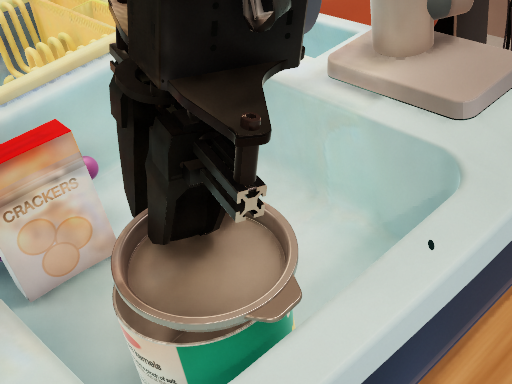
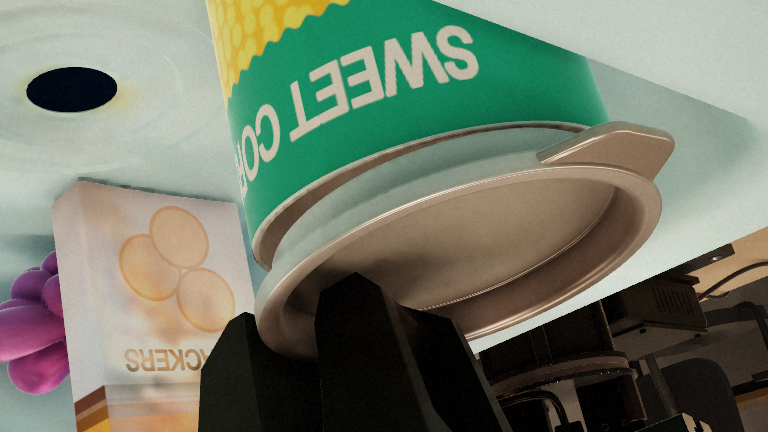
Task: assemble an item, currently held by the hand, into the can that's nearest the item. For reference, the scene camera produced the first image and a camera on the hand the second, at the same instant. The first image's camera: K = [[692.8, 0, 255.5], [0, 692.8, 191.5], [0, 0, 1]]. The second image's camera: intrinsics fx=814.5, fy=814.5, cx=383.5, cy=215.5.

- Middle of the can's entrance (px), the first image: x=198, y=277
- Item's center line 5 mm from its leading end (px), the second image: x=454, y=260
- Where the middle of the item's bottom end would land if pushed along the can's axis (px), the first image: x=208, y=276

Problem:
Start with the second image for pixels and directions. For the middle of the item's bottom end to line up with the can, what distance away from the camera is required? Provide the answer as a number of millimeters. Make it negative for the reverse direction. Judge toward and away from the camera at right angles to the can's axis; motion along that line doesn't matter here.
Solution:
3.5

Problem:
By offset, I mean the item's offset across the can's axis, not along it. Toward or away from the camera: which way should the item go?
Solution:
Away from the camera

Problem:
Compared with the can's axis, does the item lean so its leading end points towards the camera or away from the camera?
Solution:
Away
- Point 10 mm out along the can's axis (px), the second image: x=454, y=277
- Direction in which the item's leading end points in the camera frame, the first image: [0.05, 0.76, 0.64]
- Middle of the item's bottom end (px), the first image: x=206, y=268
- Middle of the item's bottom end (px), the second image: x=444, y=232
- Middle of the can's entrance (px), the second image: x=438, y=219
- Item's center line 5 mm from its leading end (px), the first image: x=205, y=258
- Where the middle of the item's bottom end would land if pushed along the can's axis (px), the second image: x=438, y=211
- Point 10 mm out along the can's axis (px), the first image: x=192, y=255

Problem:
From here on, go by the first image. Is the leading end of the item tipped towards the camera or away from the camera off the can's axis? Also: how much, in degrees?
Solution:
Away, 4 degrees

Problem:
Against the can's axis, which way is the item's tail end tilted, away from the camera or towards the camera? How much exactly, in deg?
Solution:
Towards, 4 degrees
